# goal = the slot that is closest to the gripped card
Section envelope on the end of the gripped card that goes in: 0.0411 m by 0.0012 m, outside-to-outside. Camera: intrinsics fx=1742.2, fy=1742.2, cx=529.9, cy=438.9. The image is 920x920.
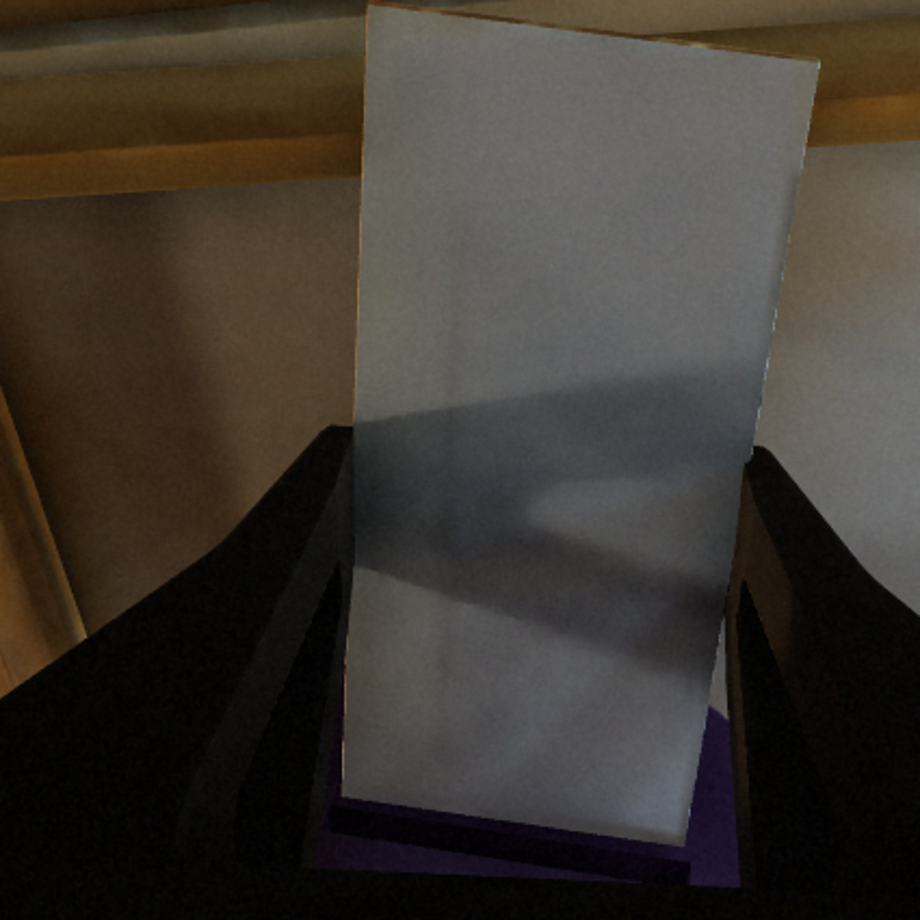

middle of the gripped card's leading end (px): (511, 820)
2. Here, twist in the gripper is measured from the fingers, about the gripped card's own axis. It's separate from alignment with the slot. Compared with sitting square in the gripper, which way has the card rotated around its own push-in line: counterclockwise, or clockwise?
It has rotated clockwise, by 6.6 degrees.
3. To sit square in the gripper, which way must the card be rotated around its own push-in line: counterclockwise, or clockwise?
It must be rotated counterclockwise, by 6.6 degrees.
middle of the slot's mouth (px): (506, 846)
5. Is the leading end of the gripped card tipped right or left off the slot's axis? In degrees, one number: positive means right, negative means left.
-0.6
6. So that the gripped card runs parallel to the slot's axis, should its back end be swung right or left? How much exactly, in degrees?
left, 0.6°
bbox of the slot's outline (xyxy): [321, 805, 691, 889]
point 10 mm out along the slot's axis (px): (511, 792)
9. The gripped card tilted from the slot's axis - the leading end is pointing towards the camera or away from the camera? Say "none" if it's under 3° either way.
towards
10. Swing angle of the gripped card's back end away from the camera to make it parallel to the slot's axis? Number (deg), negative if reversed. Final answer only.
-8.1
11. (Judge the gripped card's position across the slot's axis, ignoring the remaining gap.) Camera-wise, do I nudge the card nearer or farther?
nearer
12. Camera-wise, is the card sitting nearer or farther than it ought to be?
farther
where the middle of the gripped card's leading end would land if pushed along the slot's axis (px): (510, 833)
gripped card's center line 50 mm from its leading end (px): (548, 462)
